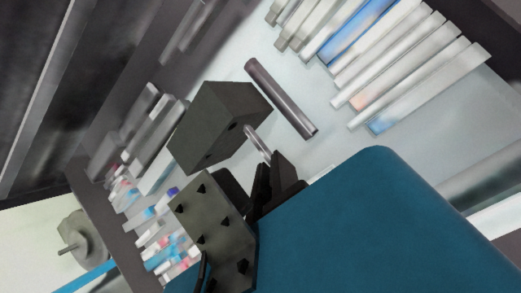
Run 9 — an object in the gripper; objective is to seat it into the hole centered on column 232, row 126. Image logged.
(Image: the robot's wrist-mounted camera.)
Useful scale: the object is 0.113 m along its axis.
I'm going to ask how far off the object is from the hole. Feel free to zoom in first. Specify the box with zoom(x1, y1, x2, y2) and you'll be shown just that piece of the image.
zoom(180, 90, 280, 190)
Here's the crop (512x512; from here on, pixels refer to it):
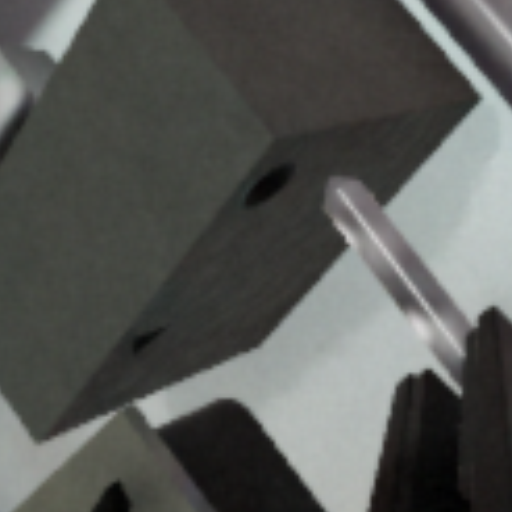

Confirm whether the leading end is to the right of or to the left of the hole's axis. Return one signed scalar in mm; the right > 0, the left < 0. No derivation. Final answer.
9.8

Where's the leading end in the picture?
(330, 178)

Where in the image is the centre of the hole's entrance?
(267, 186)

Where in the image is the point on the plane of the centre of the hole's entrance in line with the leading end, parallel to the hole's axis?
(286, 124)
